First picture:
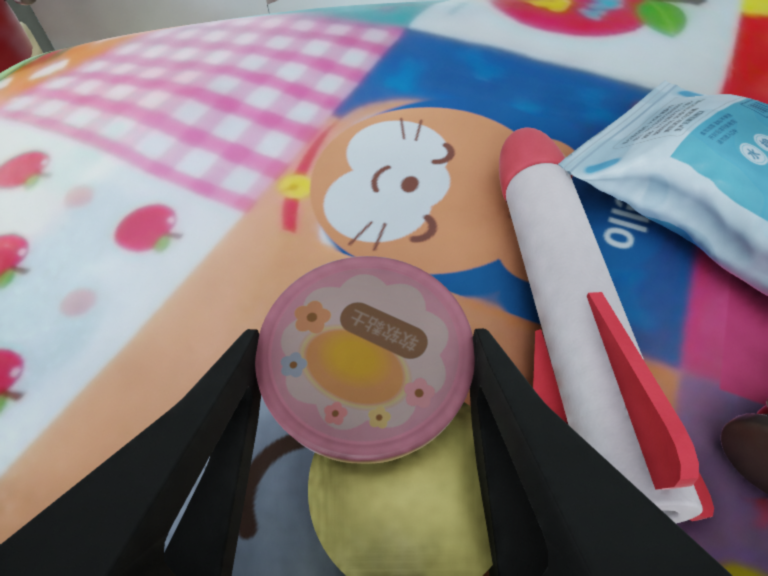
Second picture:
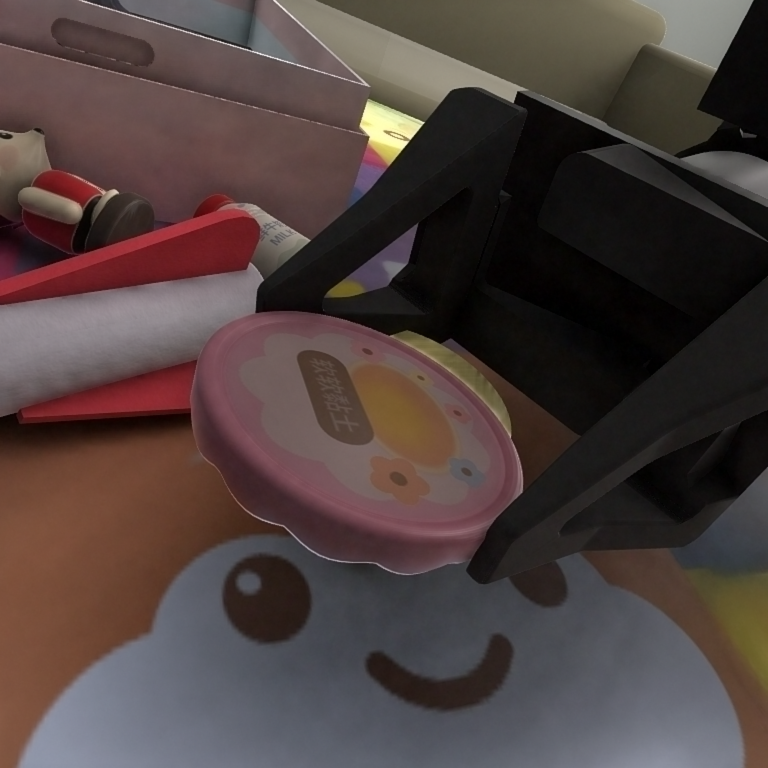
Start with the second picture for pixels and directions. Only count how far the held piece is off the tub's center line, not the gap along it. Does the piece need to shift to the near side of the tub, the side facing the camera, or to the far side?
far

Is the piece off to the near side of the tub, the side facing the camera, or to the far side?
near

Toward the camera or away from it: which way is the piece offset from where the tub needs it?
Toward

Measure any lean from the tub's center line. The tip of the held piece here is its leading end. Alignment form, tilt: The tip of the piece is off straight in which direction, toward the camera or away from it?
The tip is off straight by 6.1° toward the camera.

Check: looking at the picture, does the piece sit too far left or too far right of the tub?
Too far left

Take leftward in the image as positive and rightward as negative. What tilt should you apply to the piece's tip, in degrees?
-2.7°
